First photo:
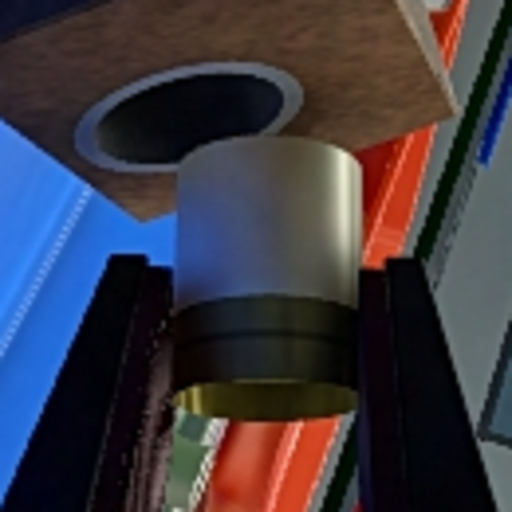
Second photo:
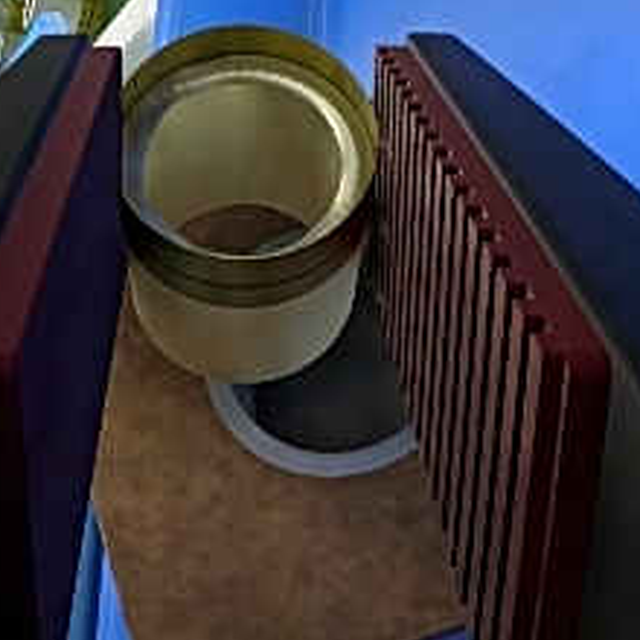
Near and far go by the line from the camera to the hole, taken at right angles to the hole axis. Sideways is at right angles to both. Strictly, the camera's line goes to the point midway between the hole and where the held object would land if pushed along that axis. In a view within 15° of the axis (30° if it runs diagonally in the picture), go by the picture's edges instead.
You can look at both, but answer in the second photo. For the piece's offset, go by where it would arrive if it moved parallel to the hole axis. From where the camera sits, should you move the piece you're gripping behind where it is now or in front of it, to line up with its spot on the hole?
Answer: In front

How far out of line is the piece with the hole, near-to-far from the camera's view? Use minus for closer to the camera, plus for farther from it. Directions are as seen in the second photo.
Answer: +8.6 mm

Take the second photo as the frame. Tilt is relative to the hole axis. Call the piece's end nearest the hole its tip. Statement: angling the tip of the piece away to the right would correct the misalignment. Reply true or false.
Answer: true

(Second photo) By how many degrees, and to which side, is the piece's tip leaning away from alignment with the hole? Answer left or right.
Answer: 12 degrees, left

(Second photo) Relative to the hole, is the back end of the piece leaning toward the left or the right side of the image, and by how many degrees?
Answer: Toward the right side, 12 degrees

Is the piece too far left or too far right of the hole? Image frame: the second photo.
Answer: left

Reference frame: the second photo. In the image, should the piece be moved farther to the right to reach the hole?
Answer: Yes

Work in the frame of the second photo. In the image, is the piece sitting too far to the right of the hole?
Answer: No
